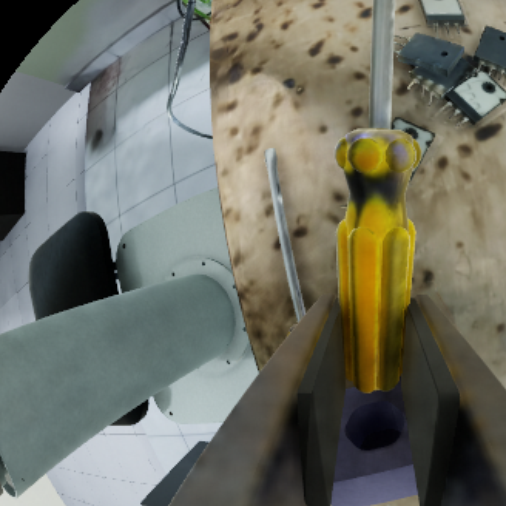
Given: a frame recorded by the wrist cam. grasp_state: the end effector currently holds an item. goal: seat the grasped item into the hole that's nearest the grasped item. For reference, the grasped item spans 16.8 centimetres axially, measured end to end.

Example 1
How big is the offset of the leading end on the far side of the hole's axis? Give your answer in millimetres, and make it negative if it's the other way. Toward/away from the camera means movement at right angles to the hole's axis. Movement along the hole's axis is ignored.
+9.4
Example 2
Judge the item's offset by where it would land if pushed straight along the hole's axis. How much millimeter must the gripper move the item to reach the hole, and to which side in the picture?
4.4 mm to the left
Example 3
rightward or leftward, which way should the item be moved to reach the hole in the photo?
leftward
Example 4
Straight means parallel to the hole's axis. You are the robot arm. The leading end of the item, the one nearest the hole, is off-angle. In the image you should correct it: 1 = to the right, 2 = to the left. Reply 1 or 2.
1
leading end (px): (373, 377)
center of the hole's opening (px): (374, 424)
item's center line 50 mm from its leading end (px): (376, 217)
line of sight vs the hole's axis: 40 degrees
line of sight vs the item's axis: 46 degrees
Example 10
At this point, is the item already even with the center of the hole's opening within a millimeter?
no
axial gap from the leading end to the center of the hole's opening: 10.8 mm
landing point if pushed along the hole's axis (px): (380, 399)
